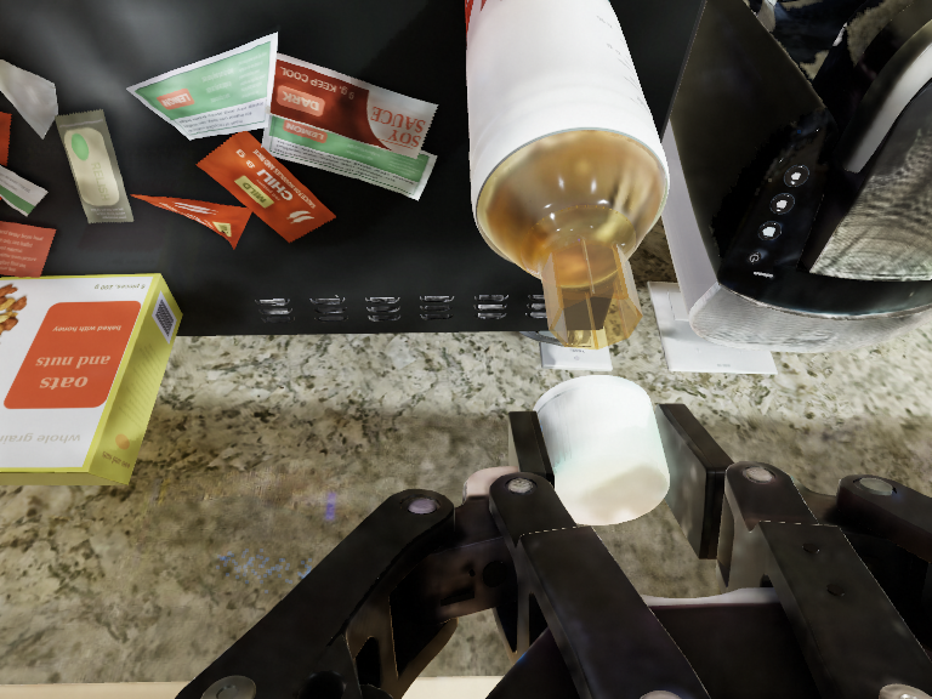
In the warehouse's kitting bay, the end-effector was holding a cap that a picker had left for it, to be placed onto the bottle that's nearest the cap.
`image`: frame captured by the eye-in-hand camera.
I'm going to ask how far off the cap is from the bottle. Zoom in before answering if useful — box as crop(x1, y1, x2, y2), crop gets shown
crop(440, 240, 750, 550)
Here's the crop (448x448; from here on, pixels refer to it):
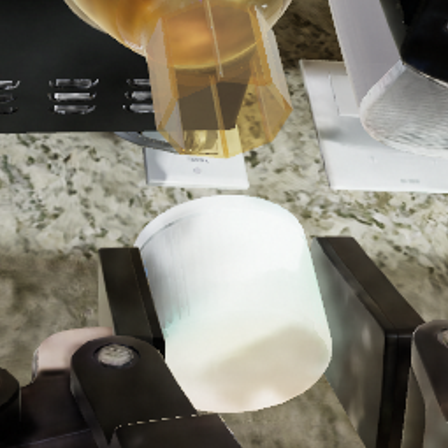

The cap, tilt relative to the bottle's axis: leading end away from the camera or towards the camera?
Away

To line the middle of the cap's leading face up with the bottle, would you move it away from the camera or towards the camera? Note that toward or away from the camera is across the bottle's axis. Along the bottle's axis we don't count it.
Towards

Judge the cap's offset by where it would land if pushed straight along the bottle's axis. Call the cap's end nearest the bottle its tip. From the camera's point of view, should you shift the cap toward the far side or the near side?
The near side
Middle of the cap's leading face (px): (217, 252)
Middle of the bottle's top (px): (223, 120)
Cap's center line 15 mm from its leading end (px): (227, 318)
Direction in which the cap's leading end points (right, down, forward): [0.03, -0.69, 0.73]
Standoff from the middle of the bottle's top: 28 mm
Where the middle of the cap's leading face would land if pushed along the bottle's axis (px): (196, 131)
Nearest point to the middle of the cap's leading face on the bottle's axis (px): (248, 242)
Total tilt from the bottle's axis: 11 deg
